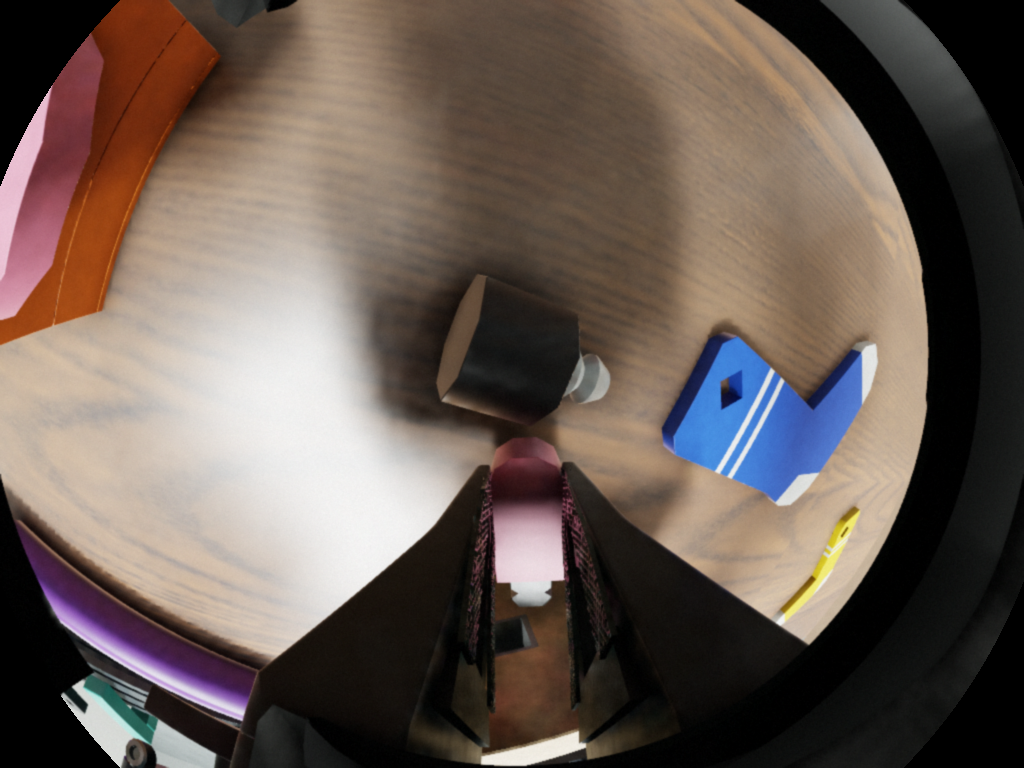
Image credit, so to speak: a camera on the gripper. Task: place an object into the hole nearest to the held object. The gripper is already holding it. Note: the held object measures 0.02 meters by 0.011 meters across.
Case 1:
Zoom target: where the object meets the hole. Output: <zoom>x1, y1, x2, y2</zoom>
<zoom>370, 400, 680, 710</zoom>
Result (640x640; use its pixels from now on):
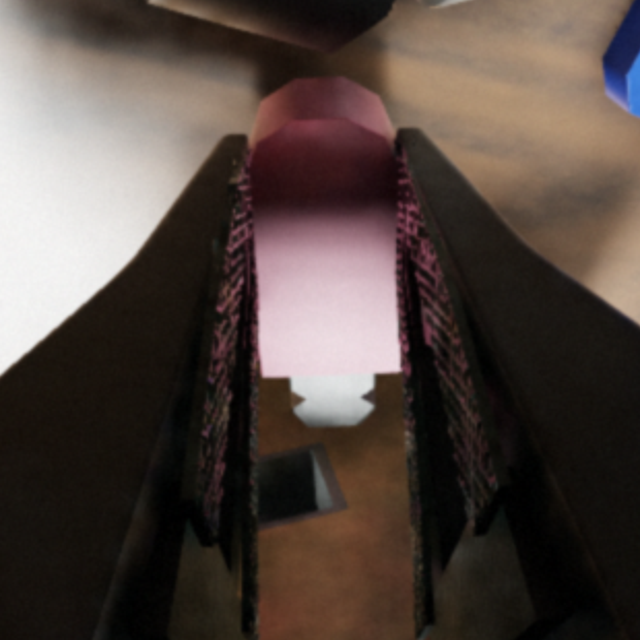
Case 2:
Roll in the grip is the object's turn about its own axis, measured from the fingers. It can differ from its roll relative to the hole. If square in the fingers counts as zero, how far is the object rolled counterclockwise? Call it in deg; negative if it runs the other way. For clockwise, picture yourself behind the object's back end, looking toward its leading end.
-0.9
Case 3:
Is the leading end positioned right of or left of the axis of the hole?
Right
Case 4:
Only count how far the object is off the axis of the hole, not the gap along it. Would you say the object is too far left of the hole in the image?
No
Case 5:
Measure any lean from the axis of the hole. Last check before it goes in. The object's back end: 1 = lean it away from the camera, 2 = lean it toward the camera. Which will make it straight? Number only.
2
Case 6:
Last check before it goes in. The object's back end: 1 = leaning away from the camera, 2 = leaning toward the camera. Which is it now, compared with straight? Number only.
1
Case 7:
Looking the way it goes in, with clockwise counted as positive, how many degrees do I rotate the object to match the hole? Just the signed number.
-16.1
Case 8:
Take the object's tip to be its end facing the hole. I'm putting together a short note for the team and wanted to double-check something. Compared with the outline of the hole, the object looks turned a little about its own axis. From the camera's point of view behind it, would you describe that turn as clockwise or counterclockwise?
Clockwise
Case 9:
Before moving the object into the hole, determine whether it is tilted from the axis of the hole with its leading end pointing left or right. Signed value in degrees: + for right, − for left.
0.0
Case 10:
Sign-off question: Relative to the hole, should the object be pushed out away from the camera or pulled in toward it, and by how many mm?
In toward the camera, 8 mm
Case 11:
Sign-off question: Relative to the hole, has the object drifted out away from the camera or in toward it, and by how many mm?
Out away from the camera, 8 mm
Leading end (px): (334, 416)
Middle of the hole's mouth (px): (259, 492)
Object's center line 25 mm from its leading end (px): (329, 306)
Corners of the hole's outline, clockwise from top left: (187, 476), (312, 449), (334, 506), (201, 536)
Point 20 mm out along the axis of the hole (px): (247, 423)
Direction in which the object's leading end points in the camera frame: [0.06, 0.95, 0.30]
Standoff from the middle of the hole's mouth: 10 mm
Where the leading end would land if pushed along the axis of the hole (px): (335, 450)
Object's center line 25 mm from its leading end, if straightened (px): (330, 311)
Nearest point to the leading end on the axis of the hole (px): (253, 460)
